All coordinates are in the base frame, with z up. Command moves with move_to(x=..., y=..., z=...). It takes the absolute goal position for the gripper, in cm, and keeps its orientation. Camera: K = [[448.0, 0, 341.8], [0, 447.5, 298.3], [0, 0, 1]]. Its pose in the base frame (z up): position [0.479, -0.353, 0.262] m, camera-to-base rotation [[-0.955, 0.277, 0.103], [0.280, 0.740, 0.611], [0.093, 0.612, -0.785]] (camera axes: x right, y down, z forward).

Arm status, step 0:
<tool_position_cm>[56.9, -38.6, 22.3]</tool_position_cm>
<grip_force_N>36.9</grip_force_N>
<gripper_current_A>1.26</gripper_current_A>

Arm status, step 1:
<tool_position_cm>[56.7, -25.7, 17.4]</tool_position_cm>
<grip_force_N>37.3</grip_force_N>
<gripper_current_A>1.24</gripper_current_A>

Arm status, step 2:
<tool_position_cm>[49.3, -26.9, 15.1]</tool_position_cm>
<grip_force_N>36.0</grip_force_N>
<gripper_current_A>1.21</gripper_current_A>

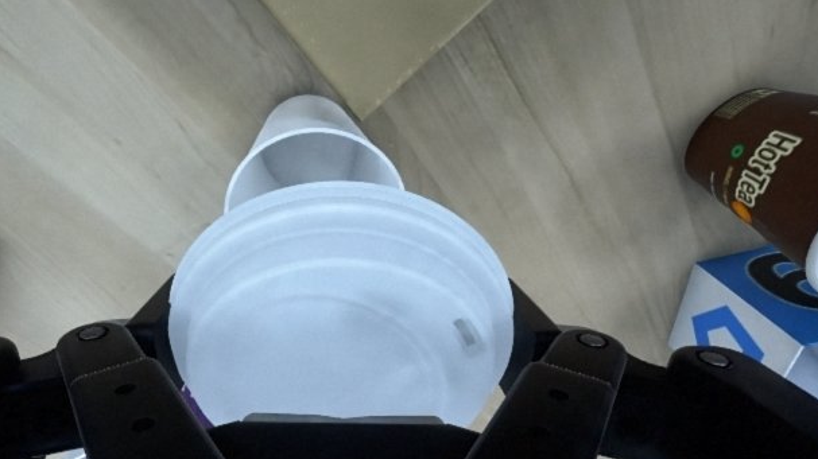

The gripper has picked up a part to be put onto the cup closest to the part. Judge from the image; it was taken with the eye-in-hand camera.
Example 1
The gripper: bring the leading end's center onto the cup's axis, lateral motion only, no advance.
move_to(x=49.9, y=-25.7, z=15.1)
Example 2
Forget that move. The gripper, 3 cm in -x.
move_to(x=46.3, y=-26.9, z=15.1)
